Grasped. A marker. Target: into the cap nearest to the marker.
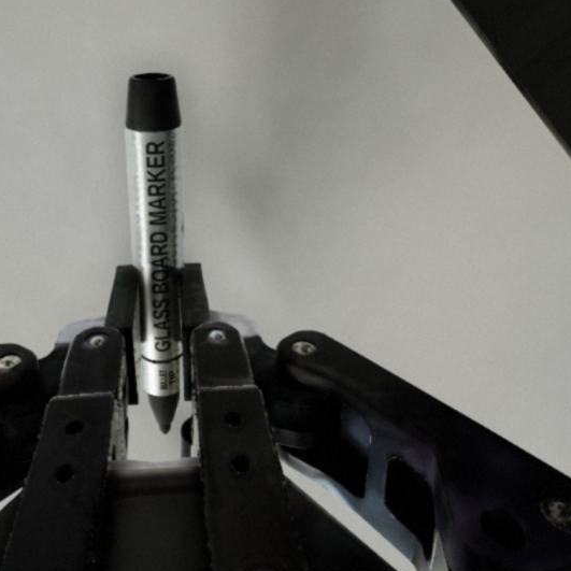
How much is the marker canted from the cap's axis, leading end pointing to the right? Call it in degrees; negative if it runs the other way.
-0.6

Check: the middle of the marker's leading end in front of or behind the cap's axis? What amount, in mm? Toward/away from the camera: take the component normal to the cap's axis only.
in front, 18 mm

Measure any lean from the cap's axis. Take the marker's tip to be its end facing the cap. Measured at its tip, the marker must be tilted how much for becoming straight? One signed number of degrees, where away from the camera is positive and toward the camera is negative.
-2.9°

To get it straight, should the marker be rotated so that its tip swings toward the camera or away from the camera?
Toward the camera

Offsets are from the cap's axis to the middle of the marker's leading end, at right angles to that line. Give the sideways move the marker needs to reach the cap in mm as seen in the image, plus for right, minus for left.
+13 mm

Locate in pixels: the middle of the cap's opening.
(200, 430)

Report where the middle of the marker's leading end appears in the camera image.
(165, 433)

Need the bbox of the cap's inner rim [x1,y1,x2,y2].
[183, 416, 218, 444]

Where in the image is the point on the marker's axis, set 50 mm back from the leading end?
(160, 309)

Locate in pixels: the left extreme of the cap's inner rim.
(183, 431)

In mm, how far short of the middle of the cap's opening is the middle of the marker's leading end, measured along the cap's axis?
18 mm

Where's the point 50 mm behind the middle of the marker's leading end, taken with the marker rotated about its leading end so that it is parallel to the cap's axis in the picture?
(159, 304)

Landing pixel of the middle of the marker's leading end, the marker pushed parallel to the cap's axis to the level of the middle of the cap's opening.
(167, 473)

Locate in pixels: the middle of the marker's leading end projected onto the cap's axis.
(199, 392)
